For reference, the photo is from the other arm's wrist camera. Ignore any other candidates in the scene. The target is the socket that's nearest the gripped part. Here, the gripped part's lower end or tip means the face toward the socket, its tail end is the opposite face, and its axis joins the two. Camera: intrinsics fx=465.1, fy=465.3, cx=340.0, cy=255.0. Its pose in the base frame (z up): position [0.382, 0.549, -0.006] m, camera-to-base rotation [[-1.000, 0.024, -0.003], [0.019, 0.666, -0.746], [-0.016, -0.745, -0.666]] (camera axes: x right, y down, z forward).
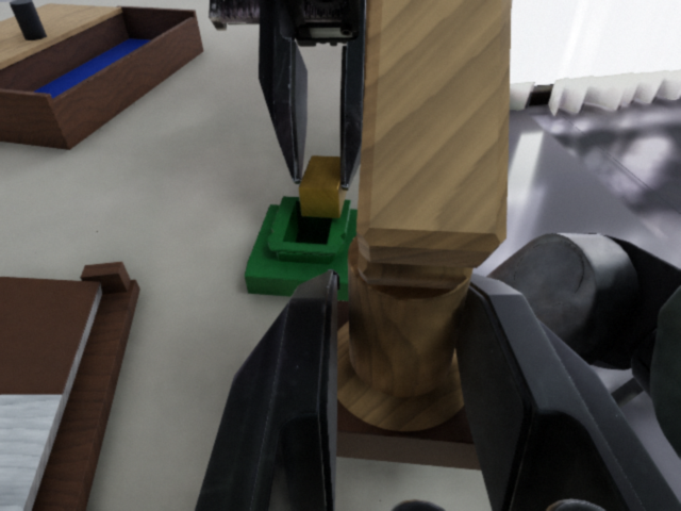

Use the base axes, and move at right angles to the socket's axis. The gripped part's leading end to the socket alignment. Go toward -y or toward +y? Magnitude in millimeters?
+y, 11.9 mm

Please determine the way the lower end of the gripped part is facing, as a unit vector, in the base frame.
[-0.03, 0.02, -1.00]

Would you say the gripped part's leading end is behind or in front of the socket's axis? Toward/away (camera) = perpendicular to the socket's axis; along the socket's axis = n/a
Behind

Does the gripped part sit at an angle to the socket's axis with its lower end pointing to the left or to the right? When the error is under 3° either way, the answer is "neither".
neither

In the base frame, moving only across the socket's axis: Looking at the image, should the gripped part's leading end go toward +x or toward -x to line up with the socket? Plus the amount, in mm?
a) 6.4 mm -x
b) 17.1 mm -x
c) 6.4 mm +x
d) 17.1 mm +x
c

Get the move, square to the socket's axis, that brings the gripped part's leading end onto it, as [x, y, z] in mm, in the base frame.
[6.4, 11.9, 0.0]

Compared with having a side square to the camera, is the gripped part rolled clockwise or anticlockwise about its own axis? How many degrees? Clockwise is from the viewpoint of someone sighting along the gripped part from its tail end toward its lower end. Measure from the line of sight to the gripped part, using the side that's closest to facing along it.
Clockwise, 12°

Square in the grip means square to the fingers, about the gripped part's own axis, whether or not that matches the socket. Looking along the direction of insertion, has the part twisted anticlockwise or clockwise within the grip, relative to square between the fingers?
clockwise

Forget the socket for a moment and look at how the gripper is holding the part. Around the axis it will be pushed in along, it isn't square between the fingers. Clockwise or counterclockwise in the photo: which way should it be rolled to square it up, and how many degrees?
counterclockwise, 3 degrees

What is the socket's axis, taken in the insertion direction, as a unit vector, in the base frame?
[0.00, 0.00, -1.00]
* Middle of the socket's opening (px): (310, 221)
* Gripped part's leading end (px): (326, 200)
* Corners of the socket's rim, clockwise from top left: (295, 200), (336, 202), (327, 244), (281, 241)
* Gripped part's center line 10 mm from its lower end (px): (324, 180)
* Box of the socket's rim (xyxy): [281, 200, 336, 244]
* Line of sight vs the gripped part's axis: 56°
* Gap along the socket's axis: 1.9 mm
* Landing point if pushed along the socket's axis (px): (326, 204)
